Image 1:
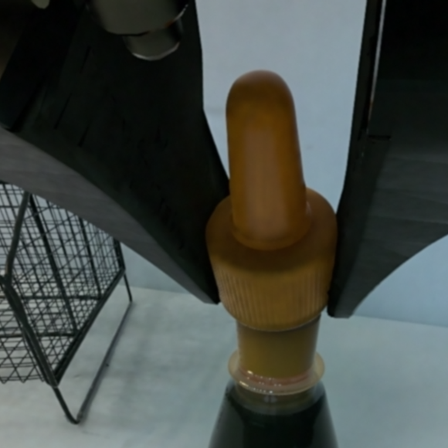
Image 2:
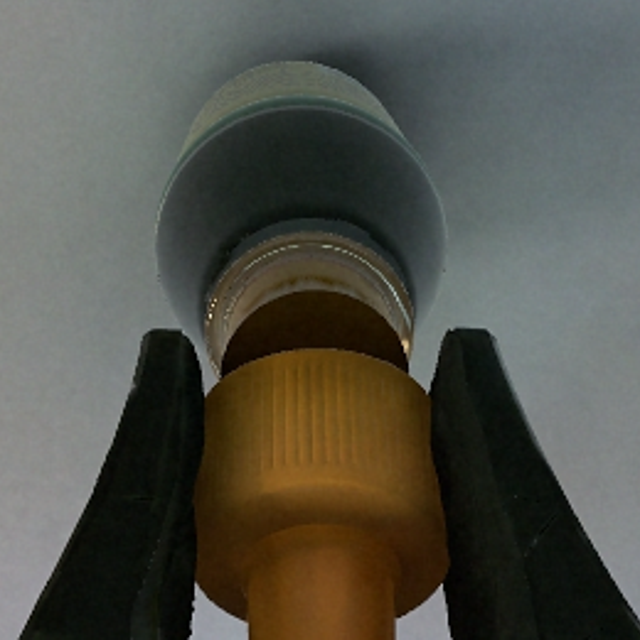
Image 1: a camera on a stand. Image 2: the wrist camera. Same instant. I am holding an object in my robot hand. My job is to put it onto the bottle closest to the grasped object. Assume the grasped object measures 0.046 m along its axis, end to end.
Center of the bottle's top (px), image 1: (278,311)
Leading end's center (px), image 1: (276,284)
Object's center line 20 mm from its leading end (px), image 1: (270,220)
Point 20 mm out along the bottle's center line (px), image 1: (280,239)
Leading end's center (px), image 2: (316,432)
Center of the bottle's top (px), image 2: (314,380)
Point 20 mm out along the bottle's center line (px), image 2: (321,445)
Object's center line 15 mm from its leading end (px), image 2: (319,533)
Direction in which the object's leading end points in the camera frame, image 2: [-0.01, -0.62, 0.78]
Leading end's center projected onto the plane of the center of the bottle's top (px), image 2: (313,403)
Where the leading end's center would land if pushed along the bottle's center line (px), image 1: (275,316)
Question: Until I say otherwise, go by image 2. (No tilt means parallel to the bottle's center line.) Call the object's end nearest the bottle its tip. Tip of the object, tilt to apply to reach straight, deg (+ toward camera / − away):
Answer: -25°
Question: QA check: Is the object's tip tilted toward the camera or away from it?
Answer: The tip is tilted 25° toward the camera.
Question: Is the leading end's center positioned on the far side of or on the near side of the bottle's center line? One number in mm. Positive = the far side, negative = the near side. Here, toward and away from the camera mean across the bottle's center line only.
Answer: 3.2
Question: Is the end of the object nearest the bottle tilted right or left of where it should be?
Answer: right
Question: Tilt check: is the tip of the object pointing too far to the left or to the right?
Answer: right
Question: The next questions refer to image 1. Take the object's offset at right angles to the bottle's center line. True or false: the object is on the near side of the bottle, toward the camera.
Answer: True
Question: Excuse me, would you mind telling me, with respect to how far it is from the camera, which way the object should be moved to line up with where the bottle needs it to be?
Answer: Farther from the camera
